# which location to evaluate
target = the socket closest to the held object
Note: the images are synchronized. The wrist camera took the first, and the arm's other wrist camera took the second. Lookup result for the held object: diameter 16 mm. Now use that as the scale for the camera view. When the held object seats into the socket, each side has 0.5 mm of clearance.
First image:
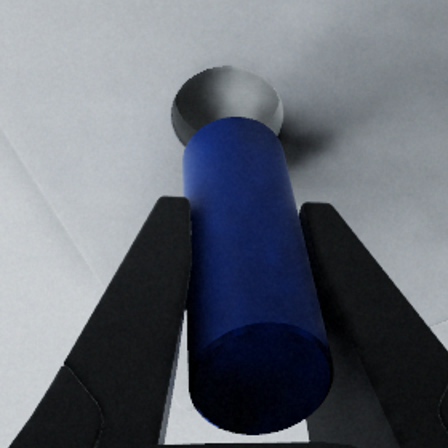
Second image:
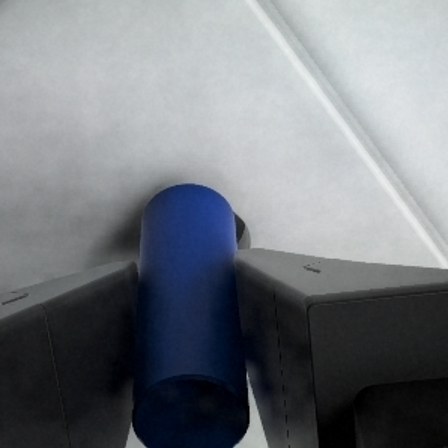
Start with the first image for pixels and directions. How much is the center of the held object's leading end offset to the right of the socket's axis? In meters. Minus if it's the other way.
0.0009
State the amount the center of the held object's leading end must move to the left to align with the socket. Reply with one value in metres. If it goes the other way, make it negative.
0.0009
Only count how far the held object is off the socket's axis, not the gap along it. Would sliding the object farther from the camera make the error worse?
Yes
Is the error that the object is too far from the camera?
Yes
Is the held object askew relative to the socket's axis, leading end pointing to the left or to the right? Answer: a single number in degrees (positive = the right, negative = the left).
-3
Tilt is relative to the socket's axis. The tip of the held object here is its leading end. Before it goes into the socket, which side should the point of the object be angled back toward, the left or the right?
It should be angled back toward the right.
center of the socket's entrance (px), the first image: (227, 116)
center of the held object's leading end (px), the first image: (233, 160)
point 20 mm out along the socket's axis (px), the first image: (227, 187)
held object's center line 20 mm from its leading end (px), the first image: (242, 232)
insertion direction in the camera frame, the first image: [-0.11, -0.44, 0.89]
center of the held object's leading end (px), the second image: (188, 221)
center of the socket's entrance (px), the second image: (201, 245)
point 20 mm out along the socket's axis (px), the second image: (209, 311)
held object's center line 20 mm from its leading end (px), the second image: (189, 291)
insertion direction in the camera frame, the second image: [-0.08, -0.50, 0.86]
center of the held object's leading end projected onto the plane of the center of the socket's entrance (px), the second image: (187, 215)
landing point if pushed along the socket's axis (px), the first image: (233, 152)
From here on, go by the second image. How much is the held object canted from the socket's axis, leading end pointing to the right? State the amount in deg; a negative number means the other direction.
3
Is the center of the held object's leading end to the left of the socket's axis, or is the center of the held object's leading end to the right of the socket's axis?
left
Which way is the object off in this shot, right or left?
It's off to the left.
